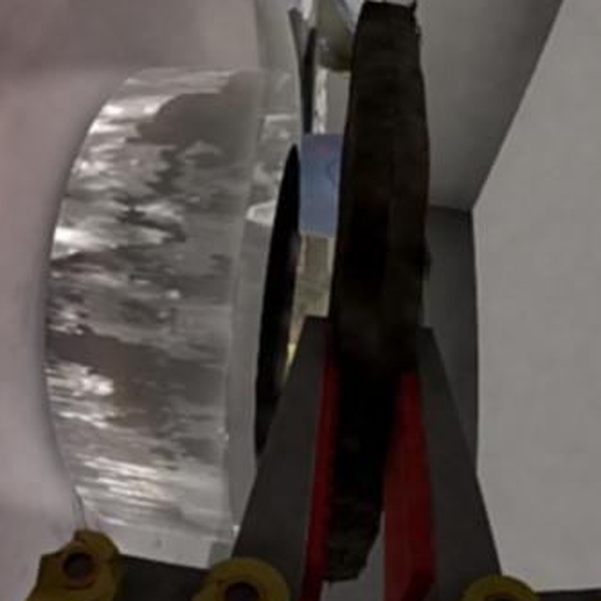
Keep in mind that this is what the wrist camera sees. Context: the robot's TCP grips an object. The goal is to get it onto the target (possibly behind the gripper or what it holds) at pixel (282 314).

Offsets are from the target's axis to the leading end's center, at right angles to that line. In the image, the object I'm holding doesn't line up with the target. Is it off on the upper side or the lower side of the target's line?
upper

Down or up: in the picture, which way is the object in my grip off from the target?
up

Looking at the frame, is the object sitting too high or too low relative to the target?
Too high
